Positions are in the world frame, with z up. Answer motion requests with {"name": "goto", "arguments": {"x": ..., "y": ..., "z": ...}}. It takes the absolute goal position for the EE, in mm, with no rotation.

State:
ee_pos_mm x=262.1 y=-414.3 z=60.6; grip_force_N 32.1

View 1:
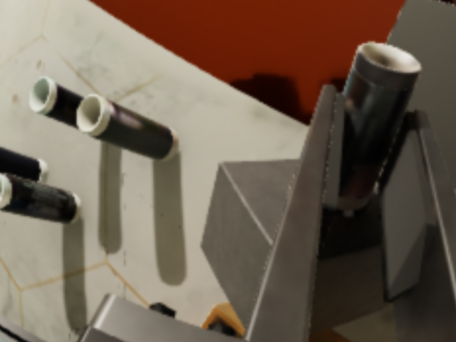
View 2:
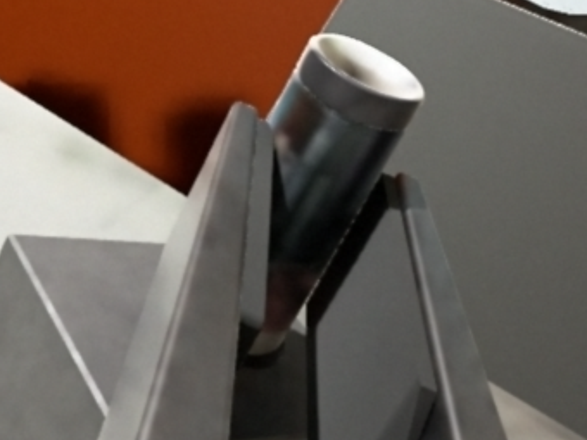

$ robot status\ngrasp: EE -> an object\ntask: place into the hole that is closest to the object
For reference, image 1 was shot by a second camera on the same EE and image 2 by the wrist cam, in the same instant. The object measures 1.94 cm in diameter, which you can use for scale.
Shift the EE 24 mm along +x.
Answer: {"name": "goto", "arguments": {"x": 286.1, "y": -414.3, "z": 60.6}}

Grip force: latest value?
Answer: 32.1 N
